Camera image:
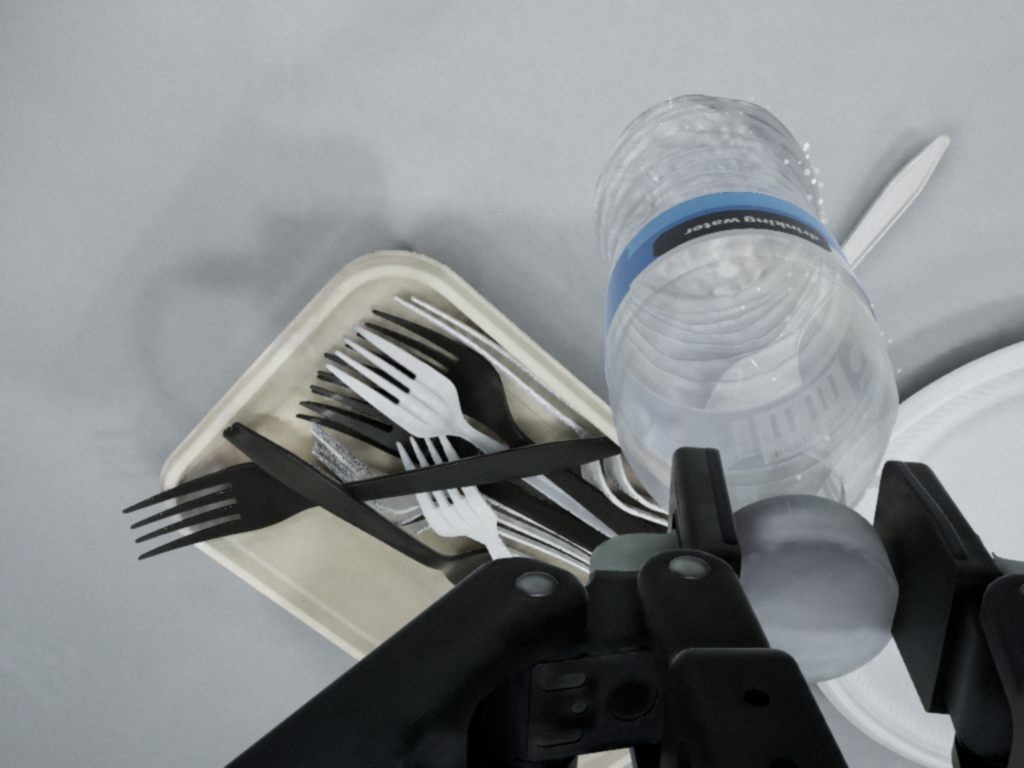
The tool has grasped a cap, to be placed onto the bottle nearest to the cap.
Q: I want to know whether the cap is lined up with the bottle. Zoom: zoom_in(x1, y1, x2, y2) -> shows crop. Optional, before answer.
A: zoom_in(620, 330, 960, 670)
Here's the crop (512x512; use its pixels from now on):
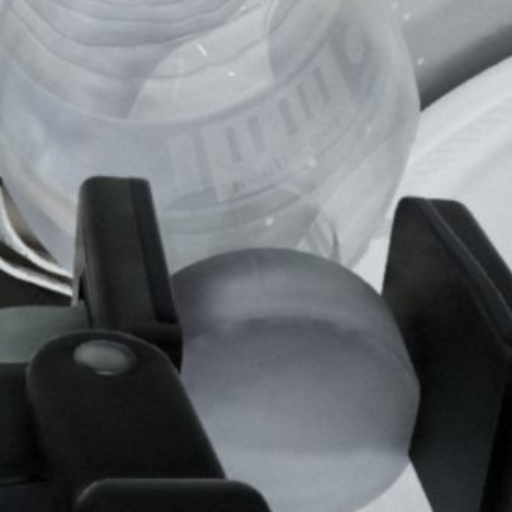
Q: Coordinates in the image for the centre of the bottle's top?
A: (245, 312)
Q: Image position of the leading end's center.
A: (255, 355)
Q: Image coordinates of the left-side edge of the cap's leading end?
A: (119, 380)
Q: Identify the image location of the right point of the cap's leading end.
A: (397, 328)
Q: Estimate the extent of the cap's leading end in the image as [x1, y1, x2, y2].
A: [116, 243, 398, 457]
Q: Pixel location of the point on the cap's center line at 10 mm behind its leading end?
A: (271, 418)
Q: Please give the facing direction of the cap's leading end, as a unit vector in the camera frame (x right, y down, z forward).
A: [0.08, -0.49, 0.87]
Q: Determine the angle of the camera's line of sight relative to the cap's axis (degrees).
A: 40
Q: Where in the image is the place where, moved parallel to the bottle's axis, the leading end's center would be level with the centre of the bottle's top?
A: (236, 277)
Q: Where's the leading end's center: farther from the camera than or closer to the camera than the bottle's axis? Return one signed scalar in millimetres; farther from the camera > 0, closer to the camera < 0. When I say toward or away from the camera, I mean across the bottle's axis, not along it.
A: -5.2
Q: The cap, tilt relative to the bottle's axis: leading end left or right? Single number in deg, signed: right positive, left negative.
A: 0
